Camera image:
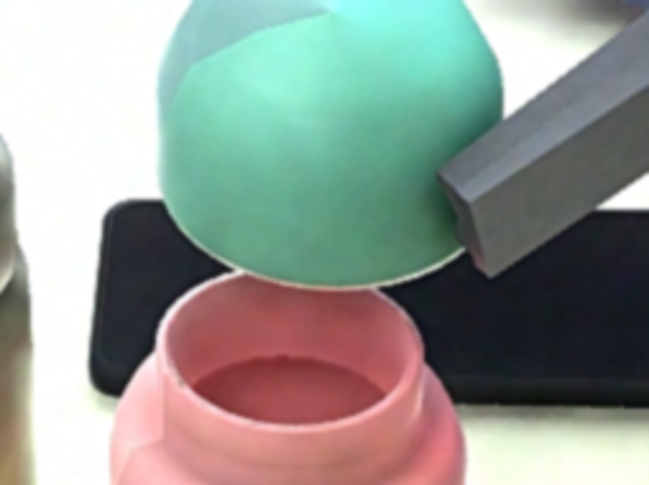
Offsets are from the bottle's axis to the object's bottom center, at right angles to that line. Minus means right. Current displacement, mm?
-7.3 mm
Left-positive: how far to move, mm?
7.3 mm
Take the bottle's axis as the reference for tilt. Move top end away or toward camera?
away
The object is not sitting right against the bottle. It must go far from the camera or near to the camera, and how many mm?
Near to the camera, by 25.9 mm.
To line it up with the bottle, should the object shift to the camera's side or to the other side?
the camera's side
